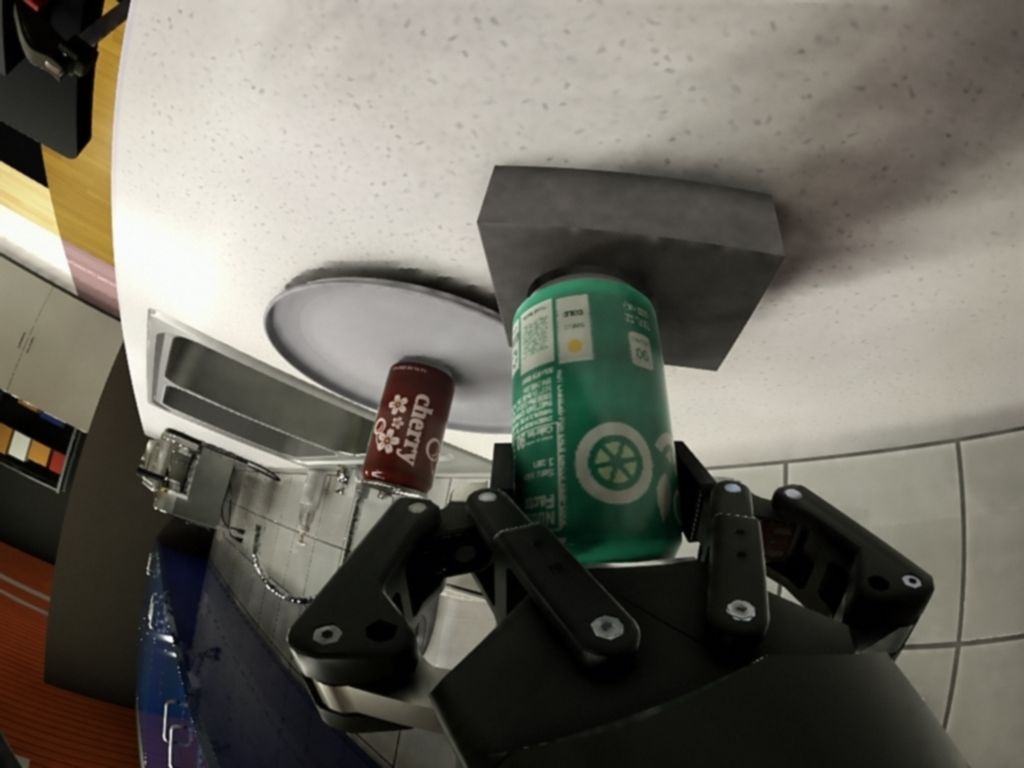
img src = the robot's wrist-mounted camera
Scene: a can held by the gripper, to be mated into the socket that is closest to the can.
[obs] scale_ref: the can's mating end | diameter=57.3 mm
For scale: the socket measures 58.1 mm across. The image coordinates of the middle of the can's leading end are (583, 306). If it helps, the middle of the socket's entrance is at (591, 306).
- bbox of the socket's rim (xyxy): [527, 265, 657, 339]
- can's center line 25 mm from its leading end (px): (587, 361)
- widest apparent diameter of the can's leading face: 115 px
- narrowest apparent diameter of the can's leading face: 64 px
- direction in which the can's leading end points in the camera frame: [0.01, -0.91, 0.41]
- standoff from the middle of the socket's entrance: 9.0 mm
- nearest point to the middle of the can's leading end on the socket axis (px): (589, 323)
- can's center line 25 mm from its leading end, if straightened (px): (576, 361)
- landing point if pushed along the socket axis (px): (585, 288)

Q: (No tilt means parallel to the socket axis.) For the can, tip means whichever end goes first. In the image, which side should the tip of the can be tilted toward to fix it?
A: Right

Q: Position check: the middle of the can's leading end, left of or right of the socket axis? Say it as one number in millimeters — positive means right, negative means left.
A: -3.7

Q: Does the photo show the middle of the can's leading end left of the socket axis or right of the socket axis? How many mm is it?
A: 3.7 mm left

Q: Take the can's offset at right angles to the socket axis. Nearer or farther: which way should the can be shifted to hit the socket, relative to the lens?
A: Farther
